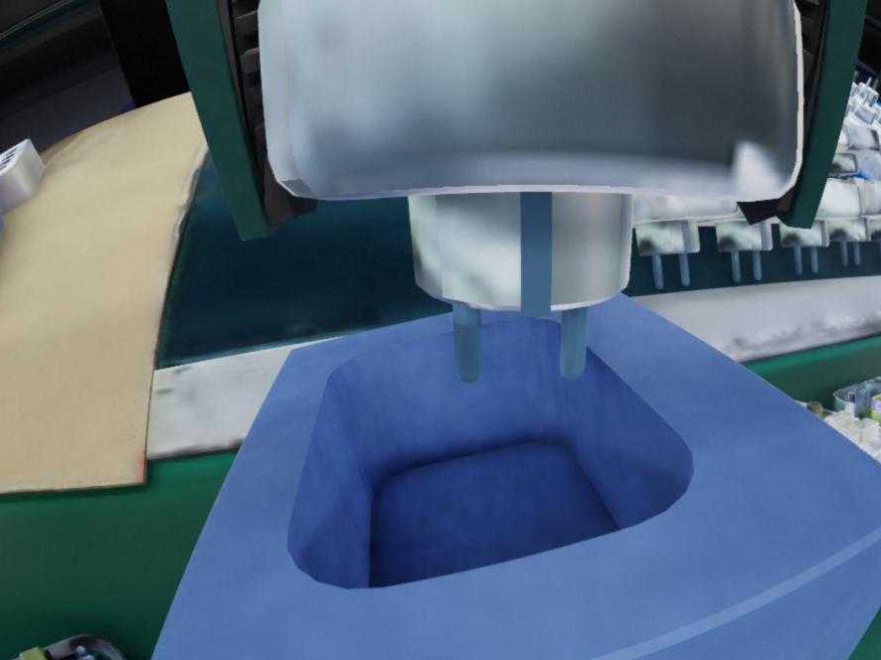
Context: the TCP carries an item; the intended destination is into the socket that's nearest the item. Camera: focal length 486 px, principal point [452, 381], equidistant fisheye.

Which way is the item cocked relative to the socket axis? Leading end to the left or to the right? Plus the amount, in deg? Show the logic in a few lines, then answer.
Leading end at [521, 380]
50 mm back along its center line: [517, 94]
If it were straight, that would be at [473, 99]
The difference has a component of 43.6 px to the right
At about 6.28 px/mm, that's 43.6 / 6.28 = 6.9 mm
Its back end leans asin(6.9 / 50) = 8° that way, so its leading end points to the left
=> 8° left

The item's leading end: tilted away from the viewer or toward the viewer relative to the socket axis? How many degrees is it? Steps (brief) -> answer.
If it were straight, the item would be seen about 64° from end-on
It's seen about 63° from end-on
Its back end leans 64 - 63 = 1° toward the viewer, so its leading end points away from the viewer
=> 1° away

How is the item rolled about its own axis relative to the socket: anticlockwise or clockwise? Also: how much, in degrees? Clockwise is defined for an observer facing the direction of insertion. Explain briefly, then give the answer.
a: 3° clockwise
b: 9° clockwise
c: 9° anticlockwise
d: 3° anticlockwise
Across its leading end, its midline runs from [459, 382] to [580, 378]
Matched to the socket, that would run from [460, 386] to [578, 374]
So it's rolled about 9° clockwise
=> b

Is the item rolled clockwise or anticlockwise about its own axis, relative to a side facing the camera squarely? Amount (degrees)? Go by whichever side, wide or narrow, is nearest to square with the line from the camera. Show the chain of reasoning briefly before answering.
Across its leading end, its midline runs from [459, 382] to [580, 378]
Square to the camera, that would run from [460, 379] to [581, 381]
So it's rolled about 6° anticlockwise
=> 6° anticlockwise

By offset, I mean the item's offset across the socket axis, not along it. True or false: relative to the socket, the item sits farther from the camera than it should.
True

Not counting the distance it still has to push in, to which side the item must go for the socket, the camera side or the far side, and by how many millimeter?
To the camera side, 1.5 mm.

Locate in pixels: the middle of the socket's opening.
[463, 402]

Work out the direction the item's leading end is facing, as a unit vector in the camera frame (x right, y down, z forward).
[0.05, 0.89, 0.45]

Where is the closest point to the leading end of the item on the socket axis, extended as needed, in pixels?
[461, 394]

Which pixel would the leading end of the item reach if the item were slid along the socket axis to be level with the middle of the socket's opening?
[522, 388]

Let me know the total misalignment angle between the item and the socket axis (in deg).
8
